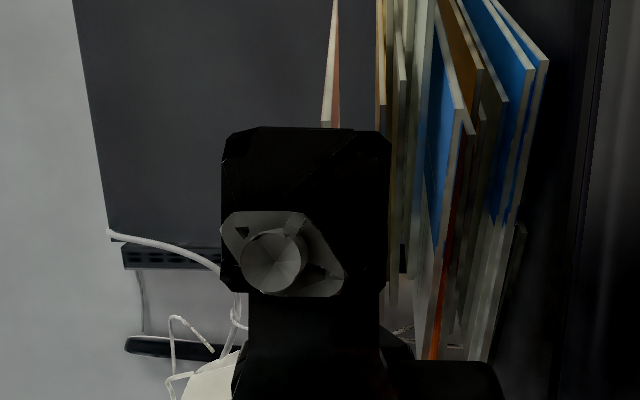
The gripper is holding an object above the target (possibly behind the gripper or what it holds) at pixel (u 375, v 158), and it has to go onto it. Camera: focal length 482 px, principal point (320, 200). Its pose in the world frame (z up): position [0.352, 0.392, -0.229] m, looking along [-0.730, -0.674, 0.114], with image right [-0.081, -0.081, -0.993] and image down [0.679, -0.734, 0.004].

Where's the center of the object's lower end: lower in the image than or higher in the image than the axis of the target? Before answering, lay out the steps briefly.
Leading end at (338, 179), target at (375, 158)
Gap along the axis ≈ 22.8 mm
Pushed straight on, it lands at (375, 178)
Its miss has a component of 20.3 px down in the image
Scale that way ≈ 1.57 px/mm
Offset = 20.3 / 1.57 = 12.9 mm
Final answer: lower
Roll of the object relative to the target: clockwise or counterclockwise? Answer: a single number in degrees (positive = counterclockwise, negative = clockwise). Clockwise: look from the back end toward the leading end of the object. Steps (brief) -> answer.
Across its leading end, its midline runs from (335, 34) to (339, 286)
Matched to the target, that would run from (335, 43) to (340, 271)
So it's rolled about 10° counterclockwise
Final answer: 10
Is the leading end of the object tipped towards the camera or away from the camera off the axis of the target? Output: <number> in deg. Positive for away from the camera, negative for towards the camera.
4
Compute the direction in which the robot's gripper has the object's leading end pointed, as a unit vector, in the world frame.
[-0.05, -0.04, -1.00]
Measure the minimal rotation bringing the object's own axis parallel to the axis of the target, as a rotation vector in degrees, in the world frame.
[2, -3, 0]
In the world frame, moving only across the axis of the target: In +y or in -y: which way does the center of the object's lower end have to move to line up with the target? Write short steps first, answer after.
Move down in the image ≈ -12.9 mm, along [0.63, -0.78, 0.00]
Move away from the camera ≈ 22.0 mm, along [-0.78, -0.63, 0.00]
y: -12.9 × -0.78 + 22.0 × -0.63 = -3.8 mm
Final answer: -y
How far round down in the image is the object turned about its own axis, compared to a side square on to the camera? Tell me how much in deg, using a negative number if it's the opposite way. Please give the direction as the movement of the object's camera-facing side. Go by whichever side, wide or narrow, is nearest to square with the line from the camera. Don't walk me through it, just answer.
28
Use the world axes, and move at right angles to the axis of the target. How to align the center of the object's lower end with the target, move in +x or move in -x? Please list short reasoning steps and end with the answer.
Move down in the image ≈ -12.9 mm, along [0.63, -0.78, 0.00]
Move away from the camera ≈ 22.0 mm, along [-0.78, -0.63, 0.00]
x: -12.9 × 0.63 + 22.0 × -0.78 = -25.3 mm
Final answer: -x
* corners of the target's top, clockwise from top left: (374, 37), (375, 215), (375, 322), (375, 129)
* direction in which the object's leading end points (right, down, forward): [1.00, -0.01, -0.05]
